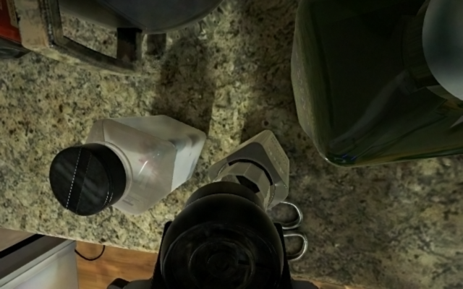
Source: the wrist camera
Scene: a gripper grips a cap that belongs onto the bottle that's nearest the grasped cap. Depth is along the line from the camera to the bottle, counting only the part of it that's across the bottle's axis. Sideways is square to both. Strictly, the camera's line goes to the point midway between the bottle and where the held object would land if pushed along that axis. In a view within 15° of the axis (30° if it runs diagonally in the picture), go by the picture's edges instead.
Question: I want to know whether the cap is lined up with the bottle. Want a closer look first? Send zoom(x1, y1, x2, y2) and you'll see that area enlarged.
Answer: zoom(150, 119, 320, 289)
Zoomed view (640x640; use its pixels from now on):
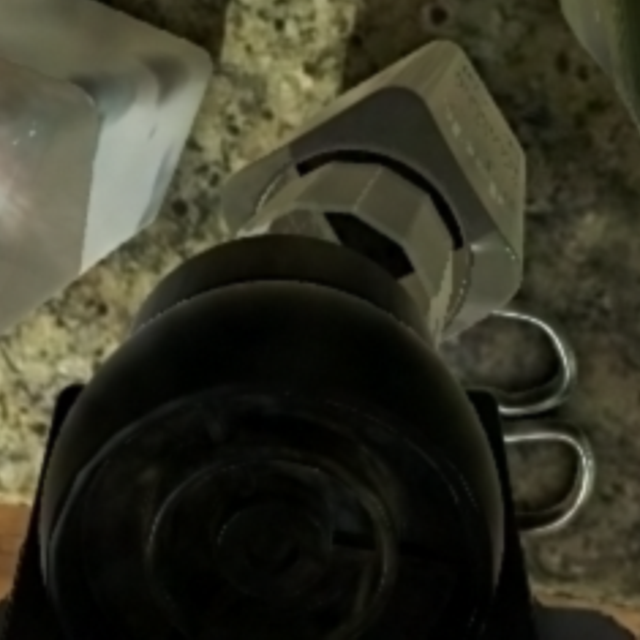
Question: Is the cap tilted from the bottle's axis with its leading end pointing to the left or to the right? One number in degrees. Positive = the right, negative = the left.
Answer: -14
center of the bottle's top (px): (321, 314)
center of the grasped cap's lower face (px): (280, 382)
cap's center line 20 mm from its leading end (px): (275, 467)
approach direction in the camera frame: [0.23, -0.15, 0.96]
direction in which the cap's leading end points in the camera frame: [0.00, -0.23, 0.97]
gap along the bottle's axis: 27 mm
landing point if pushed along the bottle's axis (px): (319, 314)
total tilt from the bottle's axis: 14°
